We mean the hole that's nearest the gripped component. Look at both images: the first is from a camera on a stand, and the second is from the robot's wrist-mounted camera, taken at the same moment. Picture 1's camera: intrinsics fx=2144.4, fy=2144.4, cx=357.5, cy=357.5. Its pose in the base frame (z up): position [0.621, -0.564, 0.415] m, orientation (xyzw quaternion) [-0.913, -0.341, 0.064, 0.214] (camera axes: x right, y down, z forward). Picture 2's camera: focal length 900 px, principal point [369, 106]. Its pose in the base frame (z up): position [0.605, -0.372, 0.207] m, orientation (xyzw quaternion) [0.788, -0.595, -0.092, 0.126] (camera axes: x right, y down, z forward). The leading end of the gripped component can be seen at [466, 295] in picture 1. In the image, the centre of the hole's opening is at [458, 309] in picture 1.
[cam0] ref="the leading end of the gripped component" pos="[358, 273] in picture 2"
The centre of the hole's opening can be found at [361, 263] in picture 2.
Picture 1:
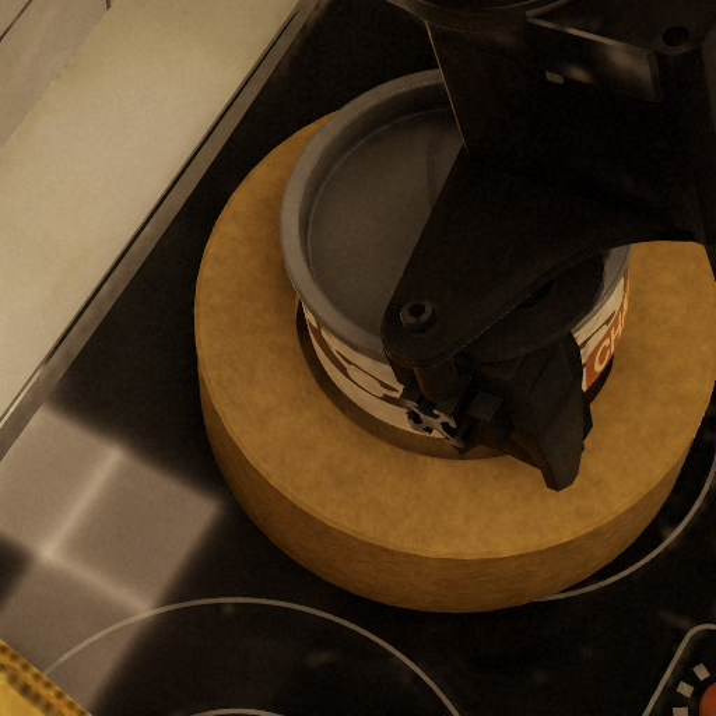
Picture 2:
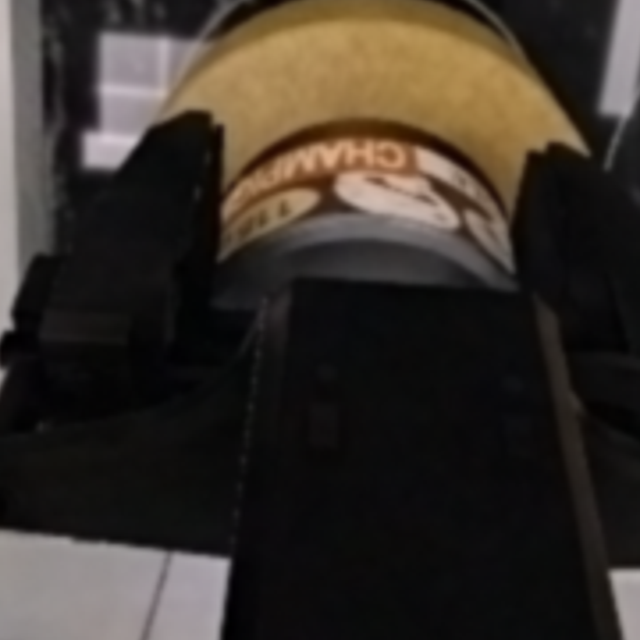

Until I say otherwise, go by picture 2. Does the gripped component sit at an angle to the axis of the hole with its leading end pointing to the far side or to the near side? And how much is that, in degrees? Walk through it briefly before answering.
If it were straight, the gripped component would be seen about 28° from end-on
It's seen about 36° from end-on
Its back end leans 36 - 28 = 8° to the far side, so its leading end points to the near side
Final answer: near side, 8°
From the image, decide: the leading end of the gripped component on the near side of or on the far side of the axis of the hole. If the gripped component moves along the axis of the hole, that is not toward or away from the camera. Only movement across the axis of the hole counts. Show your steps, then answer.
Picture 2: leading end at [358, 273], hole at [361, 263]
Picture 1: leading end at [466, 295], hole at [458, 309]
Let g be the gap along the axis, d the offset away from picture 2's camera, and s the offset to the right in picture 2
s ≈ -0.7 mm
In picture 2 it looks 1.9 mm out along the axis: 0.47 g + 0.88 d = 1.9
In picture 1 it looks 1.0 mm across the axis (right is positive): -0.96 d - 0.28 s = 1.0
Solving: g = 5.6 mm, d = -0.8 mm
Final answer: near side
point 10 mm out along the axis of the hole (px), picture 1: [462, 286]
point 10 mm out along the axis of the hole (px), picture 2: [361, 287]
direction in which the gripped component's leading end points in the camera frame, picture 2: [-0.02, -0.44, 0.90]
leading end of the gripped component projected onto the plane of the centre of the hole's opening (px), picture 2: [358, 259]
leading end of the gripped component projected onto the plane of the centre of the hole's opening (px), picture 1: [463, 308]
